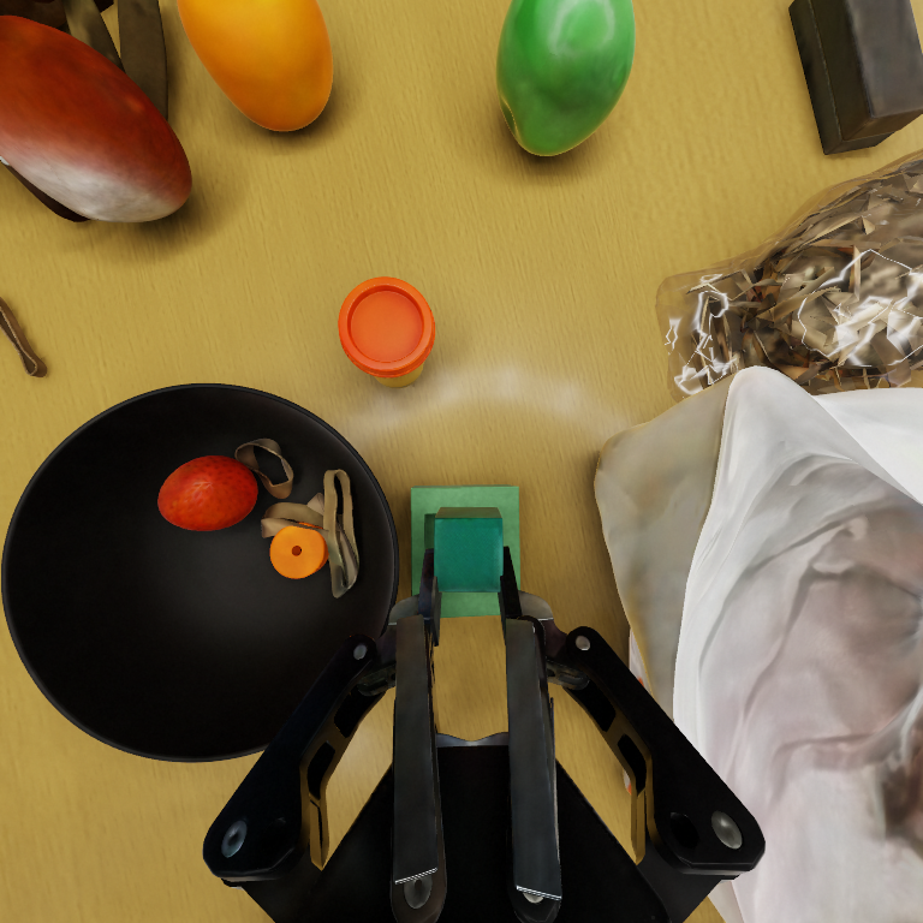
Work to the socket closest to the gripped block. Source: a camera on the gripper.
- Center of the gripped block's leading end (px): (468, 539)
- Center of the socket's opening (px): (452, 543)
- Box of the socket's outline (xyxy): [423, 512, 480, 576]
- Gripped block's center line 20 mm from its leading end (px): (467, 552)
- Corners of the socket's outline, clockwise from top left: (423, 513), (479, 512), (480, 573), (424, 576)
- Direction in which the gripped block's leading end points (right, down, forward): [0.05, -0.07, 1.00]
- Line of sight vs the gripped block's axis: 18°
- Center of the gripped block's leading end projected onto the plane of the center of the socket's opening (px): (464, 530)
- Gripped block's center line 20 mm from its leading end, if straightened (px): (473, 548)
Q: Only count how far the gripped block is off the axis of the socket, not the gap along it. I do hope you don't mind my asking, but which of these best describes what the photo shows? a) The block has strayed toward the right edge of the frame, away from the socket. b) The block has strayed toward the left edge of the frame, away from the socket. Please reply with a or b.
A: a
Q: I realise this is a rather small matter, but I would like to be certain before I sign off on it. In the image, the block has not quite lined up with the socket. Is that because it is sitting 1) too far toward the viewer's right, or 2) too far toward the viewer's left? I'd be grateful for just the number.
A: 1
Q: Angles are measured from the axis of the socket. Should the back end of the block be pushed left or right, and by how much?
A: Right, 7°
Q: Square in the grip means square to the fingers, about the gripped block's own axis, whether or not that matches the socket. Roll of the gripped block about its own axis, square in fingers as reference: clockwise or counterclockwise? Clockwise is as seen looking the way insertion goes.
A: Clockwise
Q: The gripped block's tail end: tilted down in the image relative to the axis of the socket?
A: Yes
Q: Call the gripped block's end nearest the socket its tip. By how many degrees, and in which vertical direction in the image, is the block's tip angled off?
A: 6° up
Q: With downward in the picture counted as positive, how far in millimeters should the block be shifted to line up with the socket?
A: +8 mm
